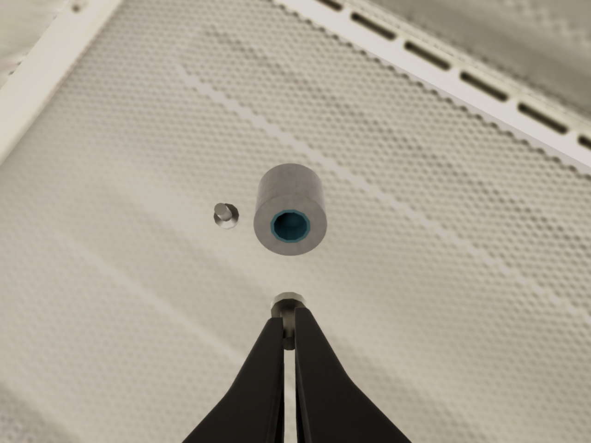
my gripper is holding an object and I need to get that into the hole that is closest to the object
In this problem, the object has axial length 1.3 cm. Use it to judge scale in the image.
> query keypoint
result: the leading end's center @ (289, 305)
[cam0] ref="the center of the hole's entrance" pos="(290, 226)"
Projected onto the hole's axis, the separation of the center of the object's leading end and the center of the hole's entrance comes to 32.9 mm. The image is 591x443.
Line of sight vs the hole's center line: 33.1°
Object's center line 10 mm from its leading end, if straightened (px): (288, 334)
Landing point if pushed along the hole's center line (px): (289, 233)

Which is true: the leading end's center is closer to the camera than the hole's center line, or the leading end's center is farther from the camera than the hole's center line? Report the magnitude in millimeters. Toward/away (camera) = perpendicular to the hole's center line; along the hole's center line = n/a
Farther, 2.4 mm
